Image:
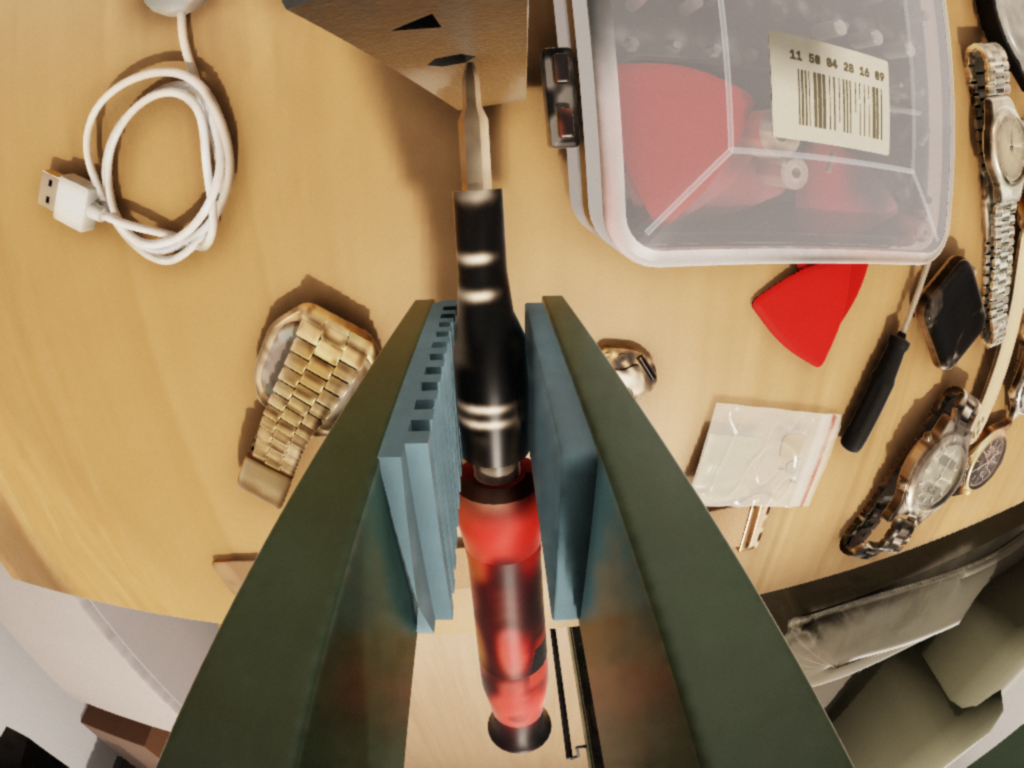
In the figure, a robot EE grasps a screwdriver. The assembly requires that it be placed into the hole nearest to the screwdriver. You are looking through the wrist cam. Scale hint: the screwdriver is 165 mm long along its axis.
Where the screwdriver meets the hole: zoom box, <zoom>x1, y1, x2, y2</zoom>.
<zoom>350, 0, 600, 250</zoom>
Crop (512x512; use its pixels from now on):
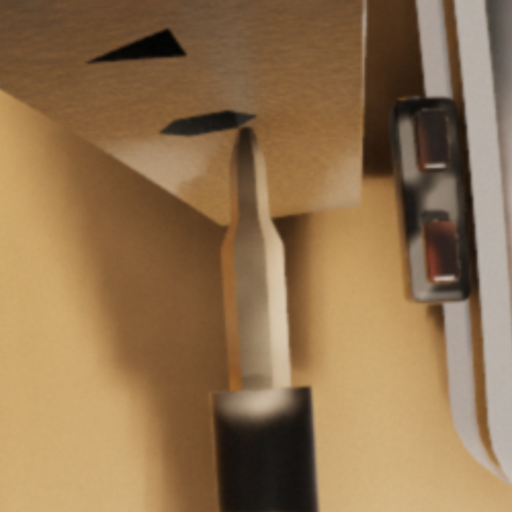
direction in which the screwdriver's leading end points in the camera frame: [-0.05, -0.91, -0.42]
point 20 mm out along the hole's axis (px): [252, 411]
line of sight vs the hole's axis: 78°
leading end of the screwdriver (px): [245, 128]

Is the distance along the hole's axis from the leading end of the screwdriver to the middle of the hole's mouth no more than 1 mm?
yes
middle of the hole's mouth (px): [207, 123]

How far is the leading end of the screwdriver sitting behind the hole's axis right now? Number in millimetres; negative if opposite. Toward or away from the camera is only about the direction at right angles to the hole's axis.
2.2

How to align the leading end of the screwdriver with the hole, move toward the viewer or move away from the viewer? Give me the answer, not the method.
toward
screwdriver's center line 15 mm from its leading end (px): [257, 338]
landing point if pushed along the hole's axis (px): [244, 124]
